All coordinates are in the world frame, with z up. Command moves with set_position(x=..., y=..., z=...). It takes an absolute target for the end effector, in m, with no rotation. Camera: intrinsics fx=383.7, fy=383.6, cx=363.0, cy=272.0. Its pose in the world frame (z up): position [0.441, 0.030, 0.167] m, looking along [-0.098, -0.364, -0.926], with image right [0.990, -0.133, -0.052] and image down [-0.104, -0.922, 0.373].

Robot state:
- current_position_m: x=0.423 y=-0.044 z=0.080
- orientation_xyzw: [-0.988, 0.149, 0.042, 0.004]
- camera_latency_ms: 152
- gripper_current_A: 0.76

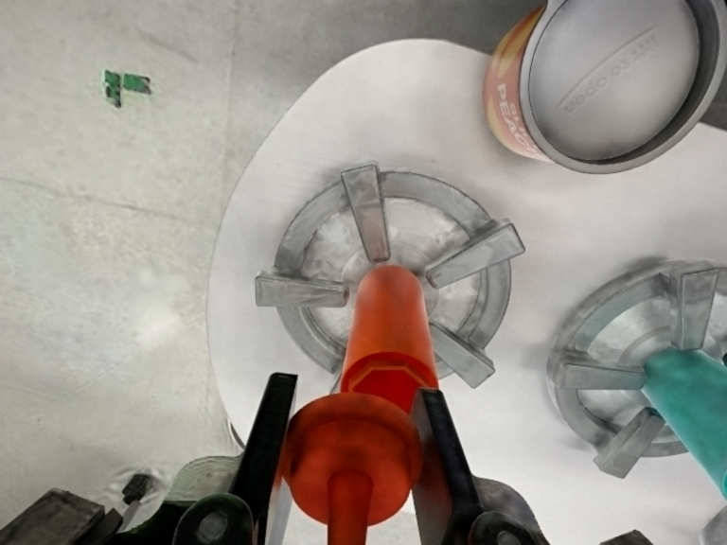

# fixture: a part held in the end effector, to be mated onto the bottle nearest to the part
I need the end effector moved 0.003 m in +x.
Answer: set_position(x=0.426, y=-0.044, z=0.080)

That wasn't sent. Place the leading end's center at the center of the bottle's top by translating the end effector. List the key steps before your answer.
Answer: Now at x=0.423 y=-0.044 z=0.080
Move by x=0.008 y=-0.014 z=-0.033
x: 0.423 + 0.008 = 0.431
y: -0.044 - 0.014 = -0.058
z: 0.080 - 0.033 = 0.047
=> set_position(x=0.431, y=-0.058, z=0.047)
